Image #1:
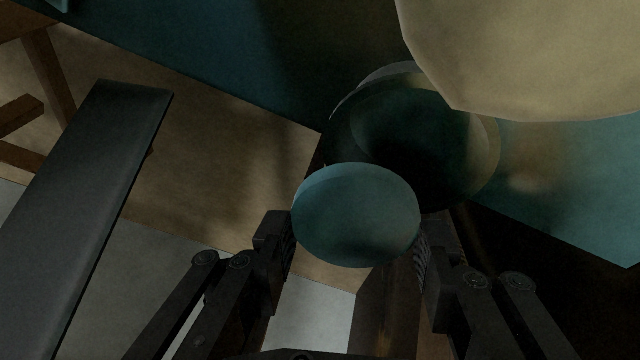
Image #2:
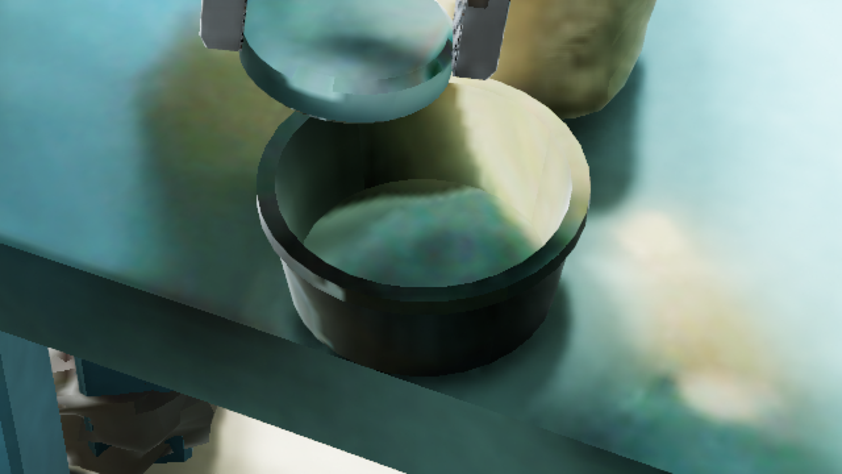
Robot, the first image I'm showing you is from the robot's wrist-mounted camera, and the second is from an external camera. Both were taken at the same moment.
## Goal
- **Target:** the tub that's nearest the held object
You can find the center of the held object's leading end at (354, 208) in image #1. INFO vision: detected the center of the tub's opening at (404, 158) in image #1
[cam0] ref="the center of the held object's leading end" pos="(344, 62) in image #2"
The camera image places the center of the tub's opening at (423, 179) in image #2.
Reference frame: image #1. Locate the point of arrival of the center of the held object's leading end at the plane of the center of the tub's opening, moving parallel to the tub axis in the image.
(365, 153)

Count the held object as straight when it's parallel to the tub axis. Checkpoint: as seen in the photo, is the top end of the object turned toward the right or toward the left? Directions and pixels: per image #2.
right

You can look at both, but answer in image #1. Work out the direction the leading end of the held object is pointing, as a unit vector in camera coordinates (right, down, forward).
[0.11, -0.62, 0.78]

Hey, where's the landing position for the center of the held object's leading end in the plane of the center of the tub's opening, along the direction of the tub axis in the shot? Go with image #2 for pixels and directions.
(348, 177)

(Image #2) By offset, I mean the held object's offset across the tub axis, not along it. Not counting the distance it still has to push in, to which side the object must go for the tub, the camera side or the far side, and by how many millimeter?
To the camera side, 1.0 mm.

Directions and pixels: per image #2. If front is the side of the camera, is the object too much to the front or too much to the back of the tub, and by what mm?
Too much to the back, 1.0 mm.

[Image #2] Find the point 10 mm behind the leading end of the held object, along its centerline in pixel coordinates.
(350, 23)

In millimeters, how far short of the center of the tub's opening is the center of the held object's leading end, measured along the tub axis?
32.6 mm

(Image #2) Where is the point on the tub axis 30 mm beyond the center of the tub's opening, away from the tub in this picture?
(423, 74)

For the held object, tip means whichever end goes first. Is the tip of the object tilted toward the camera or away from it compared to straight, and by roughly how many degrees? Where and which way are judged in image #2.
Toward the camera, 4°
